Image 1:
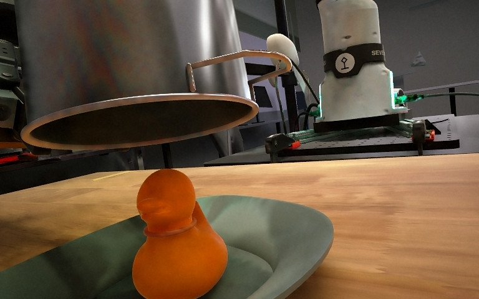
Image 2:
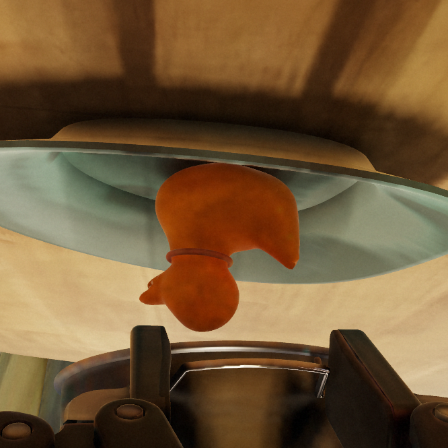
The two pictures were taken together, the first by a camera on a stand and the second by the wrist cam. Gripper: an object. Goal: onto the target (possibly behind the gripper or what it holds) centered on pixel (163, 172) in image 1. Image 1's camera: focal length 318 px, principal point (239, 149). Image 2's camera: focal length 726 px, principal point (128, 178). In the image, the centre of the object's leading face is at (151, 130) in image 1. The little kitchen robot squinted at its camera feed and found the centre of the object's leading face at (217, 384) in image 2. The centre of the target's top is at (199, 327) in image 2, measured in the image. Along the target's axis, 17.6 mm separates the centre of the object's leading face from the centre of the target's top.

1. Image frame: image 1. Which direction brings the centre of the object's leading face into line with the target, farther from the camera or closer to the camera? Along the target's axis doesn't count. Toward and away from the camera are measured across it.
Closer
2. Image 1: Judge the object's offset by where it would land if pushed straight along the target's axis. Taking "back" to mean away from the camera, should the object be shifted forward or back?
forward
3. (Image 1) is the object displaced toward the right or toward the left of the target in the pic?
toward the left
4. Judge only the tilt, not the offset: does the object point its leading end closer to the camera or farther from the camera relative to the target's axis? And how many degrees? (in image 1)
10° closer
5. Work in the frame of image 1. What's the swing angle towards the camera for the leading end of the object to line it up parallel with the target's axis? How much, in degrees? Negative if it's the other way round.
-10
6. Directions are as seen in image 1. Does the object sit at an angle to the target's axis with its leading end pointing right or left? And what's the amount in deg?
1° left
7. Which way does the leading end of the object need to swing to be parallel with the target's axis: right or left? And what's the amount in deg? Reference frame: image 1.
1° right
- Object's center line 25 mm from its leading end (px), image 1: (143, 76)
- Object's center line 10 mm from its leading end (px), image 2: (218, 419)
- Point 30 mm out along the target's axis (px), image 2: (190, 426)
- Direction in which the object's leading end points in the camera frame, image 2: [0.01, -0.88, 0.47]
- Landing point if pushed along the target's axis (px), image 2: (222, 324)
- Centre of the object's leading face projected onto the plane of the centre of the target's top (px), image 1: (158, 169)
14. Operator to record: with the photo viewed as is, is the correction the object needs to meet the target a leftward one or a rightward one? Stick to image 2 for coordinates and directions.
Leftward
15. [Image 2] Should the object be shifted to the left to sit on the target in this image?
Yes
